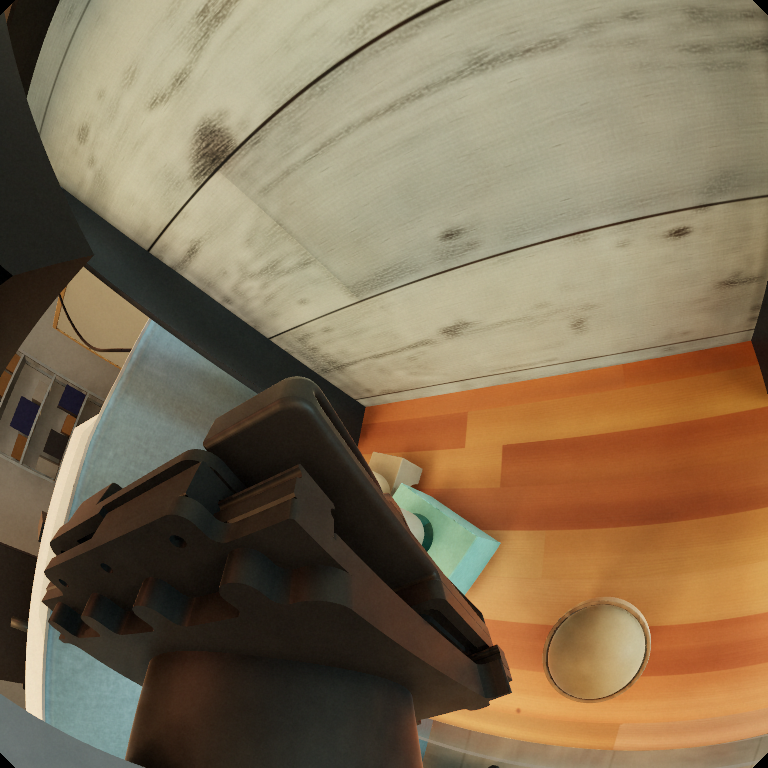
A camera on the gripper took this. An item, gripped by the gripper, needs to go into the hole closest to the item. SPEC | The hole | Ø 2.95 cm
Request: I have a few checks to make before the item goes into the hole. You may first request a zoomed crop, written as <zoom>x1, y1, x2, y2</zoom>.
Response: <zoom>340, 470, 450, 580</zoom>
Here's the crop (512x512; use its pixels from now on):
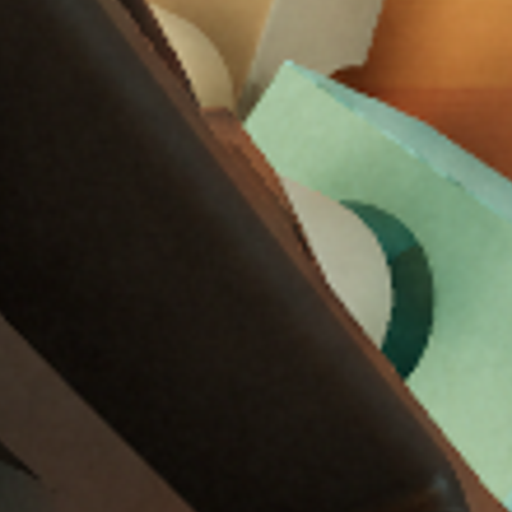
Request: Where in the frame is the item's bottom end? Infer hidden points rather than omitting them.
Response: [283, 299]
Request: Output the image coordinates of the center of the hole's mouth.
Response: [334, 309]
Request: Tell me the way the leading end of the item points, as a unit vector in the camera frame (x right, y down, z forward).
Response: [0.35, 0.46, 0.82]
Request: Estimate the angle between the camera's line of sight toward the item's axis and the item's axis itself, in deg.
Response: 19
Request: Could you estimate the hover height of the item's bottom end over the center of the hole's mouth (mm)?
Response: 8
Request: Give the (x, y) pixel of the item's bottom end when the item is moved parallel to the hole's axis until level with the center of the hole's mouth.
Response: [316, 307]
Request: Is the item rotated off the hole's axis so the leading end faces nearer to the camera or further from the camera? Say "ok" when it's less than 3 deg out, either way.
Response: Further
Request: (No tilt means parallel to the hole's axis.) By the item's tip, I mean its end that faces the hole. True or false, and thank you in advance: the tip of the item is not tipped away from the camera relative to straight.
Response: False
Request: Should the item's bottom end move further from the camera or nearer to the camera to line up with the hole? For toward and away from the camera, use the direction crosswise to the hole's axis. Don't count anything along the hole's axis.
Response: Nearer
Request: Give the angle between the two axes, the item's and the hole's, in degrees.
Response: 15
